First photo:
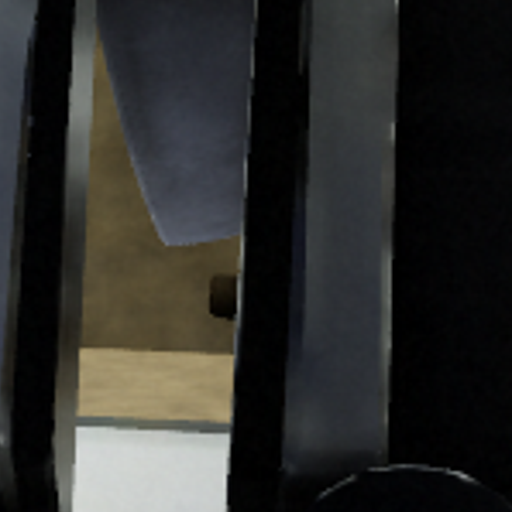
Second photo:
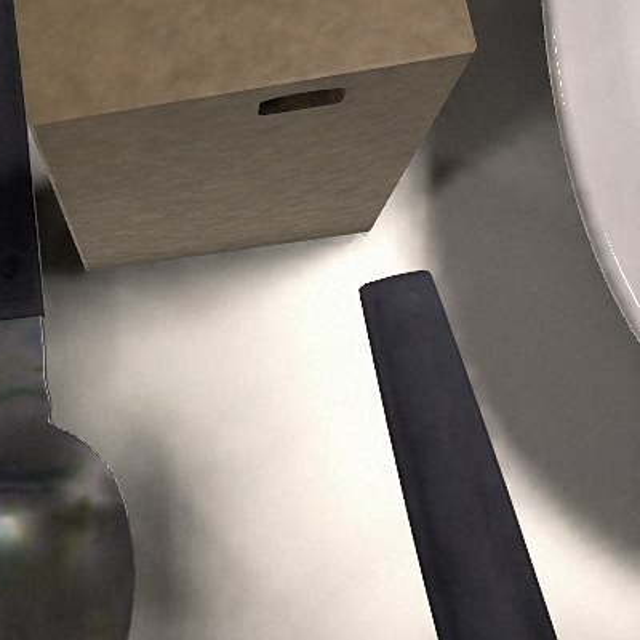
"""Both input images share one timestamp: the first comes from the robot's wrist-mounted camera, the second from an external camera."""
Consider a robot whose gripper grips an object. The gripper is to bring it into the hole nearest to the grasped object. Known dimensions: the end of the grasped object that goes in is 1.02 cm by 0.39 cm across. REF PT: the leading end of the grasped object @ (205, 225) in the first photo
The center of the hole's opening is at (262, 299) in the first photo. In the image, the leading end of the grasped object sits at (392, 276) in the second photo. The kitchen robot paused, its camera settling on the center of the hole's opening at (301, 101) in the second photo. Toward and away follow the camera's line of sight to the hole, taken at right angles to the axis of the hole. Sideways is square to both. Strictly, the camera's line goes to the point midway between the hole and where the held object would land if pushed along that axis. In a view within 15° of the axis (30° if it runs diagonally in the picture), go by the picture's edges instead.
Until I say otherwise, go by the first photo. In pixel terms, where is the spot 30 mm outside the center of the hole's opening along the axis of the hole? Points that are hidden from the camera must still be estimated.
(275, 199)

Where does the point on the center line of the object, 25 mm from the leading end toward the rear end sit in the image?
(201, 175)

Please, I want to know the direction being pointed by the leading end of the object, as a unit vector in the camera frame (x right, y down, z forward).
[0.02, 0.28, 0.96]

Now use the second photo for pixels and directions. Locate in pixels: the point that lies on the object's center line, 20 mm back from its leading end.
(434, 424)

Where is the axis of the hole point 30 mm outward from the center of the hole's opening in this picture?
(340, 308)

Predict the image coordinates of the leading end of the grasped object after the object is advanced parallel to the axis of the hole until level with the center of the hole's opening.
(354, 86)

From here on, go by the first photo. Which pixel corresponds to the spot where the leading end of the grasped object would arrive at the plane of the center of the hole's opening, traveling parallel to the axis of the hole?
(200, 314)

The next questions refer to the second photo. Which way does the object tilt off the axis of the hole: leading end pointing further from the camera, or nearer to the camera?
further

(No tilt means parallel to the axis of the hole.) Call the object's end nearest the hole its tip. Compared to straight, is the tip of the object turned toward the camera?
No

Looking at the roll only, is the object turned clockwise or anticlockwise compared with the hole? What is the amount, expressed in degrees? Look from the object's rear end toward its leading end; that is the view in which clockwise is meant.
12 degrees anticlockwise

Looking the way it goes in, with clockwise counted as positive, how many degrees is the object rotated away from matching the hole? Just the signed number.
-12

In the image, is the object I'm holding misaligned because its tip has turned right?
No

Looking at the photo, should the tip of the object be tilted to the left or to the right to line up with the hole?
To the right.

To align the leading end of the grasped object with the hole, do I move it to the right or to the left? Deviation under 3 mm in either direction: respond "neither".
left

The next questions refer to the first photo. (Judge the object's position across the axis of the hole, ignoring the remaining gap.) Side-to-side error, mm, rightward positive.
-6.7 mm

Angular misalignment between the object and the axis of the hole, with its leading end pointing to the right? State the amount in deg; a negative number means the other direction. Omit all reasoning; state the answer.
+1
